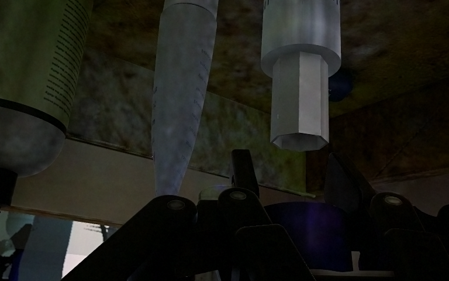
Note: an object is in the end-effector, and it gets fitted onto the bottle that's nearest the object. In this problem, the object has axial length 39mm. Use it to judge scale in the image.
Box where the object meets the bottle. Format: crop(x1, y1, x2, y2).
crop(160, 50, 360, 250)
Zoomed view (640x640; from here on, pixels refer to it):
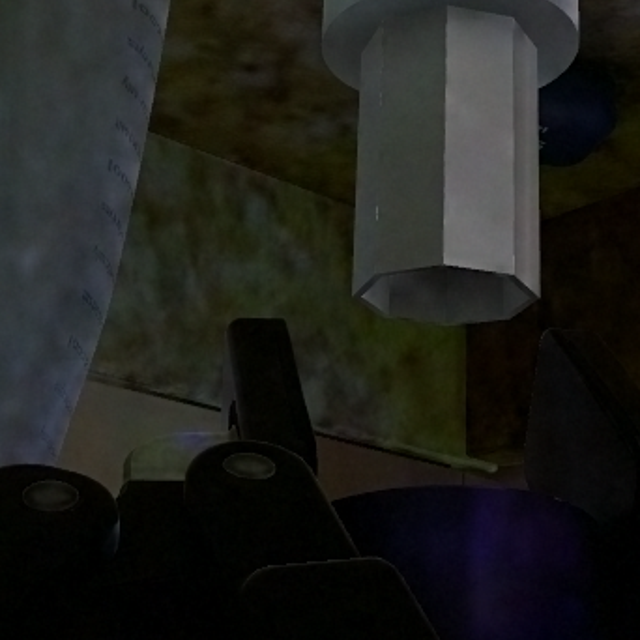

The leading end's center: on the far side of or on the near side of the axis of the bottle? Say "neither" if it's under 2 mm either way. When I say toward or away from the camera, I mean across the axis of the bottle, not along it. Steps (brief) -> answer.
Leading end at [437, 536], bottle at [445, 297]
Gap along the axis ≈ 32.9 mm
Pushed straight on, it lands at [441, 263]
Its miss has a component of 33.7 px to the near side
Scale that way ≈ 2.75 px/mm
Offset = 33.7 / 2.75 = 12.3 mm
Answer: Near side

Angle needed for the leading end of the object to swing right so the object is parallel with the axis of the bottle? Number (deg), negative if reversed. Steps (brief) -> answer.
Leading end at [437, 536]
10 mm back along its center line: [442, 625]
If it were straight, that would be at [435, 627]
The difference has a component of 7.0 px right
At about 9.27 px/mm, that's 7.0 / 9.27 = 0.8 mm
Its rear end leans asin(0.8 / 10) = 5° that way, so its leading end points left
Answer: +5

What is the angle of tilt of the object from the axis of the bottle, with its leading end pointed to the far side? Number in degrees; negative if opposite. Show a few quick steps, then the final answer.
Leading end at [437, 536]
10 mm back along its center line: [442, 625]
If it were straight, that would be at [435, 627]
The difference has a component of 1.4 px to the near side
At about 0.95 px/mm, that's 1.4 / 0.95 = 1.5 mm
Its rear end leans asin(1.5 / 10) = 9° that way, so its leading end points to the far side
Answer: +9

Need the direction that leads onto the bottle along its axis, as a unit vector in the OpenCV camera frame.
[0.07, -0.94, 0.33]

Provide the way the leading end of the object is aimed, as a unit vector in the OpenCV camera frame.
[0.02, -0.88, 0.47]

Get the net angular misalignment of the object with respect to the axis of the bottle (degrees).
9°
